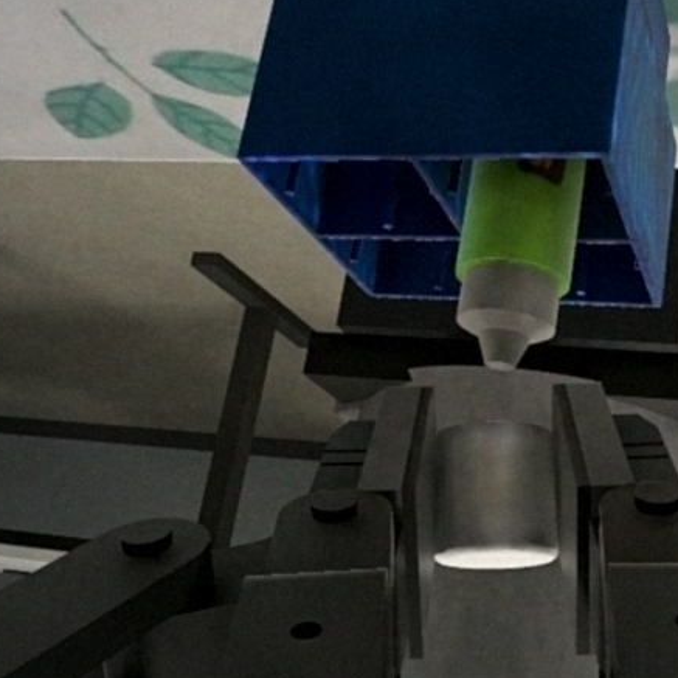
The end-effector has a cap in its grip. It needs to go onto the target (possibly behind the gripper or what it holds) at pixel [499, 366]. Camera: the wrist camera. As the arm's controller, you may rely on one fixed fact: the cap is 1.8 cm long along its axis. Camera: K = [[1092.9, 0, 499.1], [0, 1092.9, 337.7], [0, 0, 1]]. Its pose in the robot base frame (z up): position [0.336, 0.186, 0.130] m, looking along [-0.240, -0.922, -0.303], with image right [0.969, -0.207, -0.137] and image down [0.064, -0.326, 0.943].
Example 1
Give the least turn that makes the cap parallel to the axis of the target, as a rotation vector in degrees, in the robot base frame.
[0, -9, 0]
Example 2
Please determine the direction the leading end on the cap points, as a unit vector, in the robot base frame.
[-0.16, 0.01, -0.99]
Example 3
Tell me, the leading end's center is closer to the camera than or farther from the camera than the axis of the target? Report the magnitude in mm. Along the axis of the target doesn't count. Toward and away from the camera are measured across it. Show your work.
Leading end at [493, 435], target at [499, 366]
Gap along the axis ≈ 10.8 mm
Pushed straight on, it lands at [503, 366]
Its miss has a component of 0.1 px farther from the camera
Scale that way ≈ 1.84 px/mm
Offset = 0.1 / 1.84 = 0.1 mm
So: farther, 0.1 mm
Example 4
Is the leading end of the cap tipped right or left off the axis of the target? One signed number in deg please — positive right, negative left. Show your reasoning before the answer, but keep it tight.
Leading end at [493, 435]
10 mm back along its center line: [494, 503]
If it were straight, that would be at [484, 502]
The difference has a component of 10.8 px right
At about 6.88 px/mm, that's 10.8 / 6.88 = 1.6 mm
Its back end leans asin(1.6 / 10) = 9° that way, so its leading end points left
So: -9
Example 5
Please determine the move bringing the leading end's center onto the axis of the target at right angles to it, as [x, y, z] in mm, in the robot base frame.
[-0.5, 0.2, 0.0]
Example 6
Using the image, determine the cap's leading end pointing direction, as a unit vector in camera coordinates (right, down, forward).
[-0.02, -0.94, 0.33]
